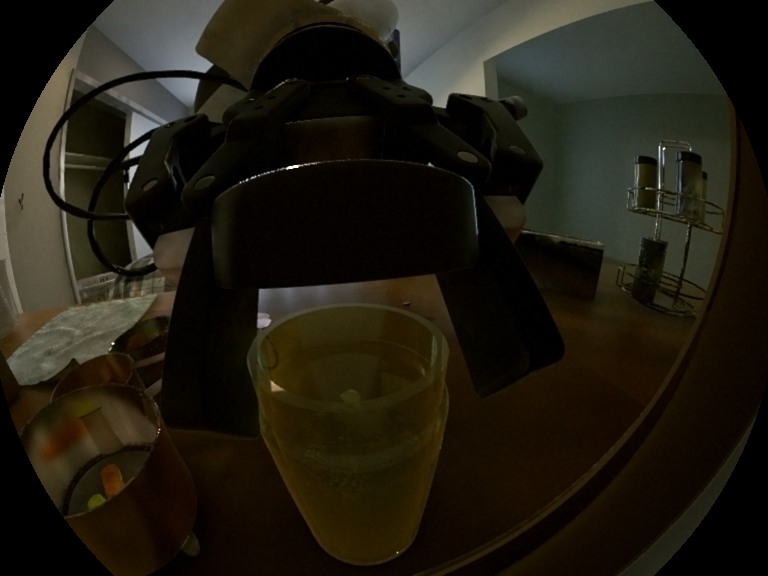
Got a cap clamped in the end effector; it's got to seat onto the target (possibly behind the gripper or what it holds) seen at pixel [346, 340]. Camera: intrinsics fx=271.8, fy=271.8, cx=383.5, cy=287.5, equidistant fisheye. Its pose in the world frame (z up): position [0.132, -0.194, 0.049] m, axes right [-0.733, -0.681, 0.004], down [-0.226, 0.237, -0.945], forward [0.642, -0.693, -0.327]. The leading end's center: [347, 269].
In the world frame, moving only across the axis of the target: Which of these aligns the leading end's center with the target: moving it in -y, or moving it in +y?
+y
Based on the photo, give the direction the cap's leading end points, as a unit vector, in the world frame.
[-0.19, 0.09, -0.98]
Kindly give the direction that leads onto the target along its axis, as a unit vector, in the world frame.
[0.00, 0.00, -1.00]
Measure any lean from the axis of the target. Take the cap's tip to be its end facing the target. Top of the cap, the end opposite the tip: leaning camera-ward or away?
Away
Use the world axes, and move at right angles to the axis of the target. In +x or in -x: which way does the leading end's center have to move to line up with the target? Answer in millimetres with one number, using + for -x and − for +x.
-0.3
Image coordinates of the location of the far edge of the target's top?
[345, 303]
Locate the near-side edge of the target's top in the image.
[351, 413]
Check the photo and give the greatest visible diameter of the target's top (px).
202
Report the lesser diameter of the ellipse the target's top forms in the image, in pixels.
108
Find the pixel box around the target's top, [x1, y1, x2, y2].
[247, 303, 448, 410]
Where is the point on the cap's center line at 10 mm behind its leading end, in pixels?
[343, 212]
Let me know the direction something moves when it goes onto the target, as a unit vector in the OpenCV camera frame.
[0.00, 0.94, 0.33]
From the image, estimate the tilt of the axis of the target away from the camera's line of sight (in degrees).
60
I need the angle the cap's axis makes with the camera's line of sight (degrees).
87
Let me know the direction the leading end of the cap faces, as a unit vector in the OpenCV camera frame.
[0.07, 0.99, 0.14]
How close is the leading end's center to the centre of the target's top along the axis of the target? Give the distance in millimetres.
14.0 mm
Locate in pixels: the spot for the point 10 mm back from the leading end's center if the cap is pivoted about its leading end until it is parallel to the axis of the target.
[345, 211]
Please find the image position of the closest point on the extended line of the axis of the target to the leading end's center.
[343, 270]
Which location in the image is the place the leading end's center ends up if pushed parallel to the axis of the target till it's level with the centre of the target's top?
[350, 340]
